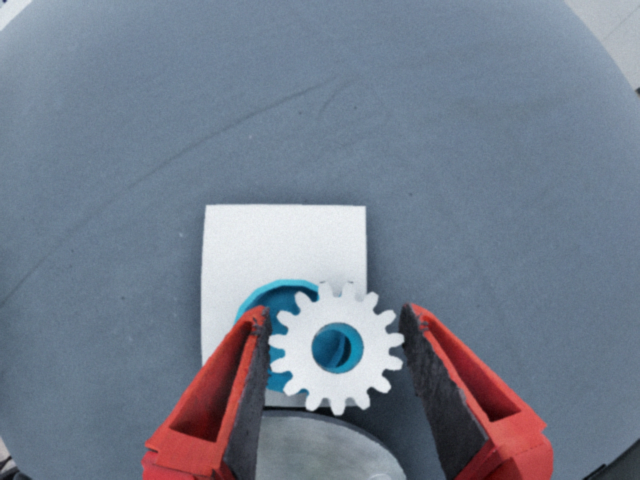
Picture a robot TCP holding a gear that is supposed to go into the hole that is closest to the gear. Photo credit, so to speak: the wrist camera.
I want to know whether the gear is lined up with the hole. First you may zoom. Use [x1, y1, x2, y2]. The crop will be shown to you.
[170, 150, 500, 480]
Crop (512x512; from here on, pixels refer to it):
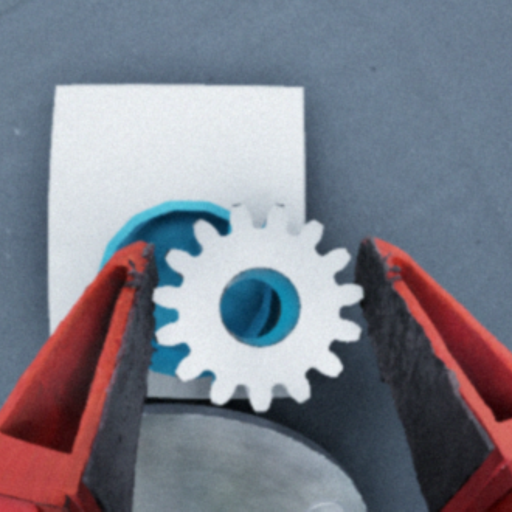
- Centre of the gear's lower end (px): [250, 308]
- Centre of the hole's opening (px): [187, 292]
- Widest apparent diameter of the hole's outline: 166 px
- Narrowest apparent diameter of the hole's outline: 160 px
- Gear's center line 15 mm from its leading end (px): [255, 307]
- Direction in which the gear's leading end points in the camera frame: [-0.03, 0.38, 0.92]
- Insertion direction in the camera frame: [-0.04, 0.15, 0.99]
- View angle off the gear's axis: 4°
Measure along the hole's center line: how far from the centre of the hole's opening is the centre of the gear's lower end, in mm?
Can't tell exactly when looking along the axis: roughly 5 to 19 mm. A side view would settle it.
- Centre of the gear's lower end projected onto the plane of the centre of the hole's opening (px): [248, 300]
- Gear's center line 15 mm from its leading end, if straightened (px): [256, 323]
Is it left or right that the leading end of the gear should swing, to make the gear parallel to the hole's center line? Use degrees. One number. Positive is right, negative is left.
0
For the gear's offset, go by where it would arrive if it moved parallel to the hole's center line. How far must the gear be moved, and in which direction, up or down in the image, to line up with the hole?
2 mm up
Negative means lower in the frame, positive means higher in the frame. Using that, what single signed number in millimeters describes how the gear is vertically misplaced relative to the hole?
-2 mm
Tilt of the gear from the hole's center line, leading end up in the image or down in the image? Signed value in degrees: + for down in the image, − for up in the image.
14
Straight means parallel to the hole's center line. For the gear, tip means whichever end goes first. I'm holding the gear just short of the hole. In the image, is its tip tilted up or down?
Down
